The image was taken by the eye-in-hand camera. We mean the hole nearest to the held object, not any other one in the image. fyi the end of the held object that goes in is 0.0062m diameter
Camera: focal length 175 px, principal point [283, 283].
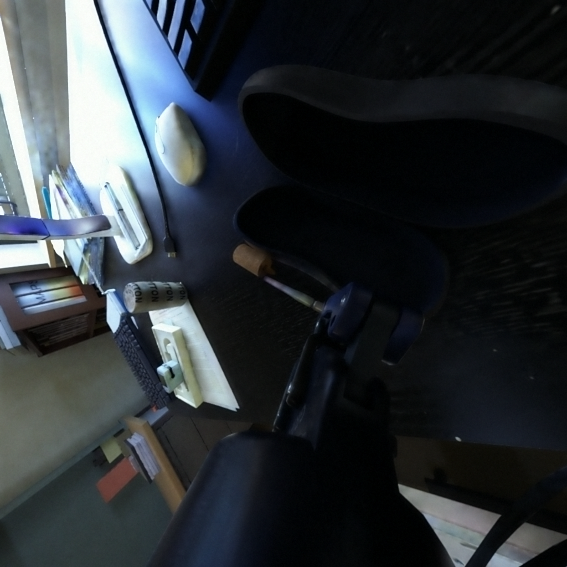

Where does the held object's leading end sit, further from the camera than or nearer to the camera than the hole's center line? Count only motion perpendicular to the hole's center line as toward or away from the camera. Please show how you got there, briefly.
Leading end at [264, 277], hole at [265, 267]
Gap along the axis ≈ 1.2 mm
Pushed straight in, it lands at [263, 277]
Its miss has a component of 3.3 px further from the camera
Scale that way ≈ 0.44 px/mm
Offset = 3.3 / 0.44 = 7.5 mm
Answer: further
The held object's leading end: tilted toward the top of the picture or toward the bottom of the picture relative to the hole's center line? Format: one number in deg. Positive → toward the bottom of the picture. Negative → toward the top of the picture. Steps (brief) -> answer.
Leading end at [264, 277]
50 mm back along its center line: [303, 298]
If it were straight, that would be at [302, 301]
The difference has a component of 2.8 px toward the top of the picture
At about 0.99 px/mm, that's 2.8 / 0.99 = 2.8 mm
Its back end leans asin(2.8 / 50) = 3° that way, so its leading end points toward the bottom of the picture
Answer: 3
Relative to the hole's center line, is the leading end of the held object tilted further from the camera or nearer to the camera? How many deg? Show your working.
If it were straight, the held object would be seen about 63° from end-on
It's seen about 66° from end-on
Its back end leans 66 - 63 = 3° further from the camera, so its leading end points nearer to the camera
Answer: nearer, 3 degrees
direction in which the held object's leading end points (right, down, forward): [-0.84, -0.44, 0.31]
